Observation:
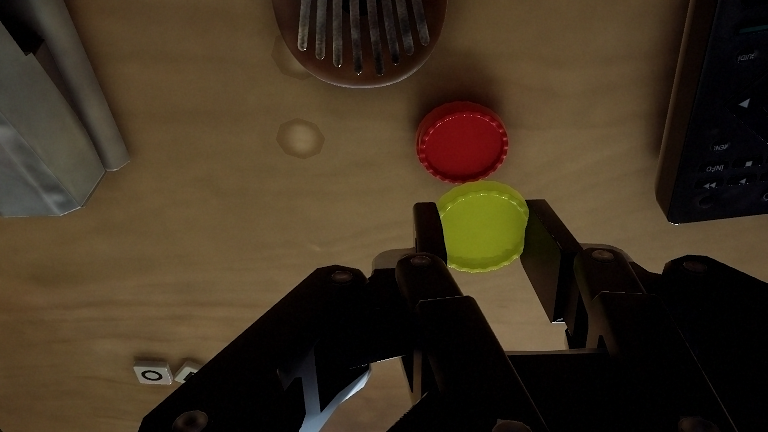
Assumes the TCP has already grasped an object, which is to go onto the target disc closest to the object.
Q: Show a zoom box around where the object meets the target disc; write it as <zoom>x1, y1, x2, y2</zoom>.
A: <zoom>360, 60, 570, 270</zoom>
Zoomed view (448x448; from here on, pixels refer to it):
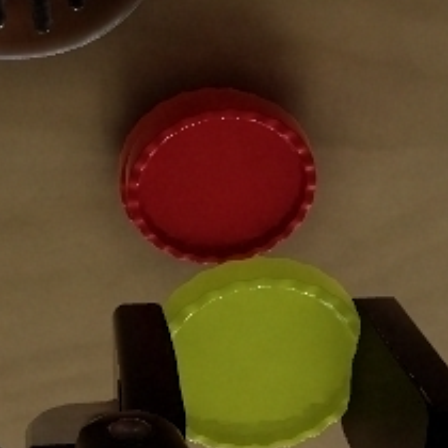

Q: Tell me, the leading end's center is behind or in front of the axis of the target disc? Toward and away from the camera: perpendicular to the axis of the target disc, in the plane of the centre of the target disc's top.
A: behind
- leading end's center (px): (252, 346)
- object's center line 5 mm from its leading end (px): (257, 367)
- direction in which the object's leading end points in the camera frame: [-0.01, -0.58, 0.82]

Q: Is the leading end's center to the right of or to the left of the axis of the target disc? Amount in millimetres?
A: right, 1 mm

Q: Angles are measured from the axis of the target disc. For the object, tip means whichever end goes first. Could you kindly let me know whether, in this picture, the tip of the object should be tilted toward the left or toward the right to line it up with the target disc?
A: The tip should be tilted toward the right.

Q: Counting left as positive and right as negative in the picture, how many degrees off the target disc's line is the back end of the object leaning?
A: -2°
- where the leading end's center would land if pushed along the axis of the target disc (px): (228, 208)
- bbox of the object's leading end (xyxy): [145, 255, 360, 428]
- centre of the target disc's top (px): (221, 191)

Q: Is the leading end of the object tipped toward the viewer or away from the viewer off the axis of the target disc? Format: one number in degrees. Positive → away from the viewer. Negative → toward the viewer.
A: 6
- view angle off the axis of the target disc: 36°
